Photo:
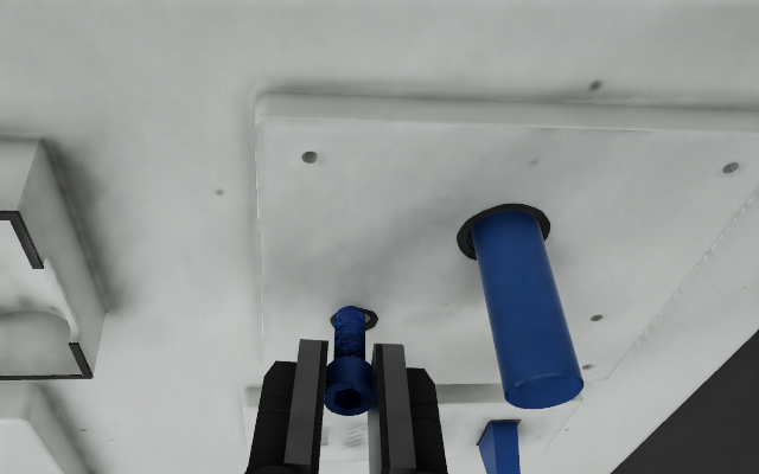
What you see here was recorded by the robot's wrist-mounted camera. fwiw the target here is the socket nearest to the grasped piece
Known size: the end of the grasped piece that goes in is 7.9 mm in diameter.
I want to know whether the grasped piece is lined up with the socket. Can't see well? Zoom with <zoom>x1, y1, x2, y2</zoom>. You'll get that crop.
<zoom>270, 260, 440, 430</zoom>
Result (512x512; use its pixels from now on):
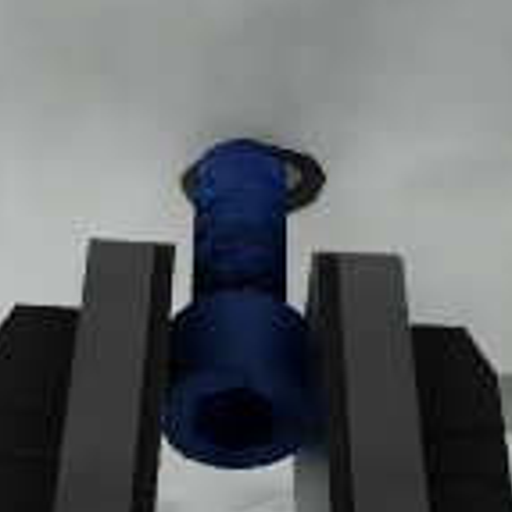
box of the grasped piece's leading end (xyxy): [195, 138, 286, 205]
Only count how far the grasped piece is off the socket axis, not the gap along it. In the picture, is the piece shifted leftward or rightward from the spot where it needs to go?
It's shifted leftward.
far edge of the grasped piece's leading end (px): (242, 205)
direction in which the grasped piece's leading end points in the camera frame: [-0.02, -0.59, 0.80]
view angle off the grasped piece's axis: 43°
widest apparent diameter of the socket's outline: 98 px
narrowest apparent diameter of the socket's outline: 51 px
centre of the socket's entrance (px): (254, 183)
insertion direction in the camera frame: [-0.07, -0.78, 0.62]
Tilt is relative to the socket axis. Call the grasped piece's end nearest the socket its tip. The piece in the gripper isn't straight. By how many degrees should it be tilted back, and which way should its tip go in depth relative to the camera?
15°, tip toward the camera
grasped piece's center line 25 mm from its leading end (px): (237, 392)
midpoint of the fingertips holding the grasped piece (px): (236, 393)
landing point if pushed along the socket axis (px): (240, 158)
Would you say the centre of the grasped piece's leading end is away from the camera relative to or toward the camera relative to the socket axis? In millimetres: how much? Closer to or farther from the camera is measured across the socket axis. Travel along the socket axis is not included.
toward, 4.5 mm
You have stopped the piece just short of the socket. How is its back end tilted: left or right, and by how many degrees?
Left, 3°
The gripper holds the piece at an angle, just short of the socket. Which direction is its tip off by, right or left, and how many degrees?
Right, 3 degrees
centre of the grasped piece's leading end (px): (241, 172)
